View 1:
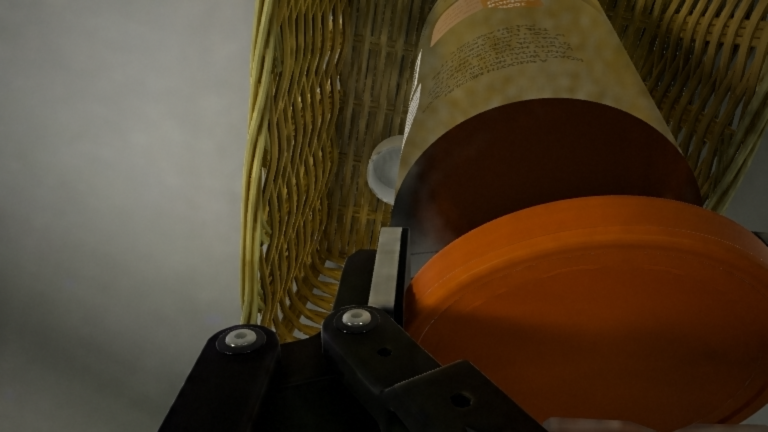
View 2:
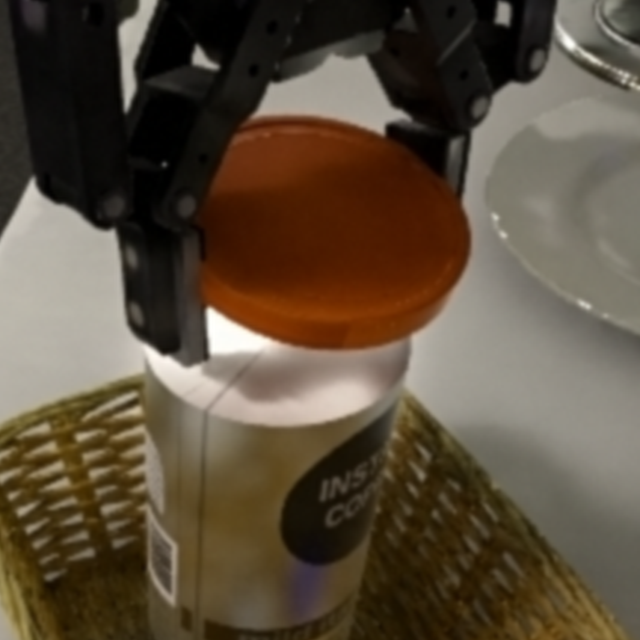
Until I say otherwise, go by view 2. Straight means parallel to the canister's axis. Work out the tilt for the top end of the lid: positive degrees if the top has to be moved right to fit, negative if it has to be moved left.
-10°
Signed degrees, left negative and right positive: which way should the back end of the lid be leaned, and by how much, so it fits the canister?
-10°
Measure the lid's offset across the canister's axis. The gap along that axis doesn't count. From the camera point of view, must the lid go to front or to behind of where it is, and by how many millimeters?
To front, 1.9 mm
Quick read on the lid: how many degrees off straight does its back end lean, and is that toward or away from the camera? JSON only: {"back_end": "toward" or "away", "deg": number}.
{"back_end": "toward", "deg": 7}
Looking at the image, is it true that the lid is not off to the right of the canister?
No
